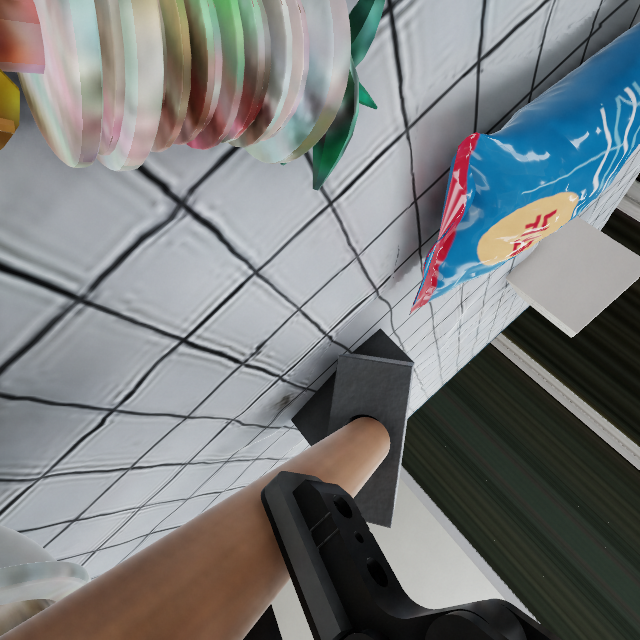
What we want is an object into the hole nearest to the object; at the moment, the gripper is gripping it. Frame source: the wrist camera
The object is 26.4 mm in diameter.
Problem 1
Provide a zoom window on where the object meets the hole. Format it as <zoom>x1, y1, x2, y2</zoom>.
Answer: <zoom>290, 390, 430, 530</zoom>
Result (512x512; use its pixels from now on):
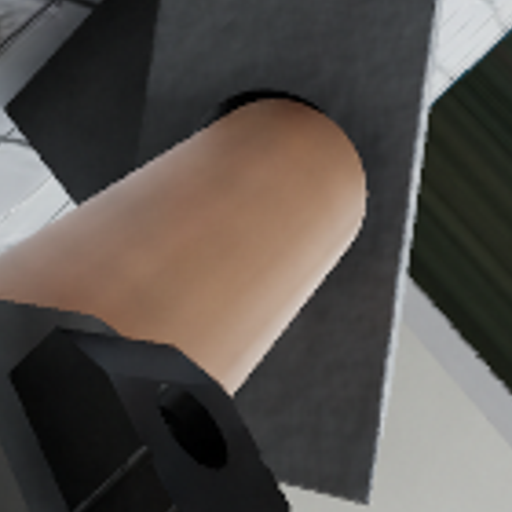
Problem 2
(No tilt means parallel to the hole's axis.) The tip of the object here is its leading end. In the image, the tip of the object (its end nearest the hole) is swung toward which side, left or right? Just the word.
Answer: right
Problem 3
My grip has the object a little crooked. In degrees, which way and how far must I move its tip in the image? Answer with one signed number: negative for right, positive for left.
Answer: 6°
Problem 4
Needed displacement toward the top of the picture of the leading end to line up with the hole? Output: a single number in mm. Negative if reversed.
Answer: 0.1
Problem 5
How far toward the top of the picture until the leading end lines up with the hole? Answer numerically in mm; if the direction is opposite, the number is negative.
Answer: 0.1
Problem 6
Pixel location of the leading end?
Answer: x=282, y=185
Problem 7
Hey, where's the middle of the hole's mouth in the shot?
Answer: x=269, y=176
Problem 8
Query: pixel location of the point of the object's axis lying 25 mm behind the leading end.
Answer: x=239, y=222
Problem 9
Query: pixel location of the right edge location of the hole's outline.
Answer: x=356, y=181
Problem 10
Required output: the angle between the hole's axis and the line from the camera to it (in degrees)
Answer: 15°
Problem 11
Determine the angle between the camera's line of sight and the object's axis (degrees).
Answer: 18°
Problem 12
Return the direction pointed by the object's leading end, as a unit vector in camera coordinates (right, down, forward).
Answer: [0.34, 0.07, 0.94]
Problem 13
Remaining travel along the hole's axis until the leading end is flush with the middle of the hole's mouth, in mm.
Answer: Hard to tell from nearly end-on: probably 0 to 13 mm. A look from the side would help.
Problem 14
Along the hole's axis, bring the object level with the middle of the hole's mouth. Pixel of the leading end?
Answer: x=286, y=178
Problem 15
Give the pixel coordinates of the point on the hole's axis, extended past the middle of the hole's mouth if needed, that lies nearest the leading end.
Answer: x=264, y=183
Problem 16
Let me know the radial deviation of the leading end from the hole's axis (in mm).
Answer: 2.7 mm
